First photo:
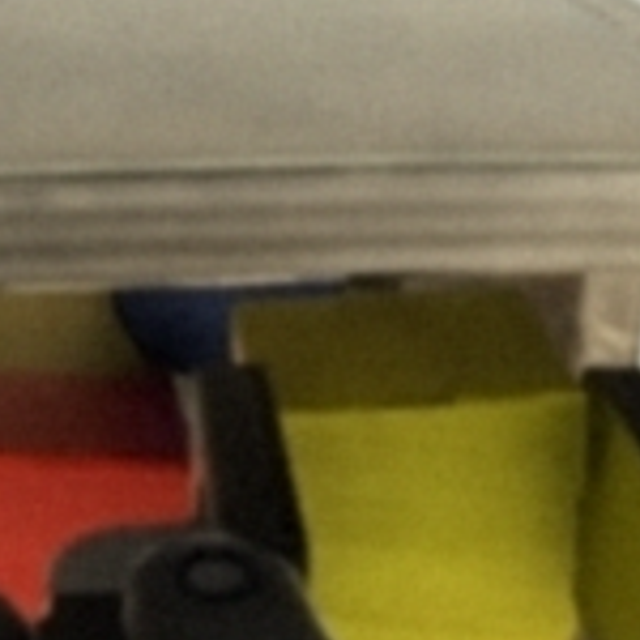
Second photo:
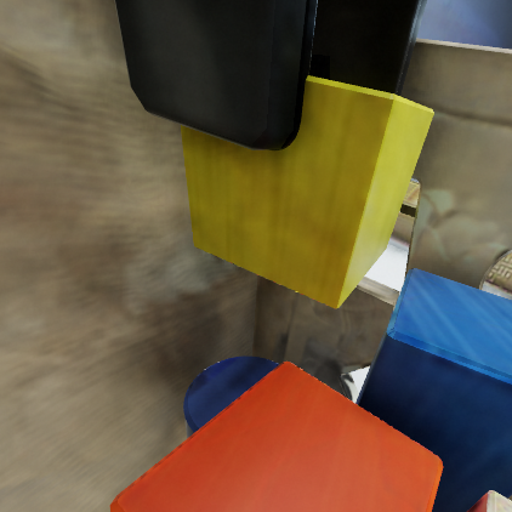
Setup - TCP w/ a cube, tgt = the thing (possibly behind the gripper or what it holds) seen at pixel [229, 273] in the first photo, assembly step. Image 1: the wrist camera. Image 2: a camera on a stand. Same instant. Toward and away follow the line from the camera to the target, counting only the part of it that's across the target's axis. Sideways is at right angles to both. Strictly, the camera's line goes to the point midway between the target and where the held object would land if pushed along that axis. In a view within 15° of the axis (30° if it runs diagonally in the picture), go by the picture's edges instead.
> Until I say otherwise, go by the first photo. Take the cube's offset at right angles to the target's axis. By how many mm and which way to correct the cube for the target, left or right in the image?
7.6 mm left
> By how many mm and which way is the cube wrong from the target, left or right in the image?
7.6 mm right
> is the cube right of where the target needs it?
yes
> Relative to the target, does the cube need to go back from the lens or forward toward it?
Forward toward the lens, 7.9 mm.
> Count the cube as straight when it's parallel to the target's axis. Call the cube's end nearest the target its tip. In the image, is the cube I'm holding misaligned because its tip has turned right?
Yes
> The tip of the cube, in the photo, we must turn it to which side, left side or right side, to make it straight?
left
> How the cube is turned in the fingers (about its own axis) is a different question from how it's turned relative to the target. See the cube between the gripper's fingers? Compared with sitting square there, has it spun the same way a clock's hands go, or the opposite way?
It has spun the opposite way to a clock's hands, by 3.6°.
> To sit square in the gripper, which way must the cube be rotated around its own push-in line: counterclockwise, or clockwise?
It must be rotated clockwise, by 3.6 degrees.
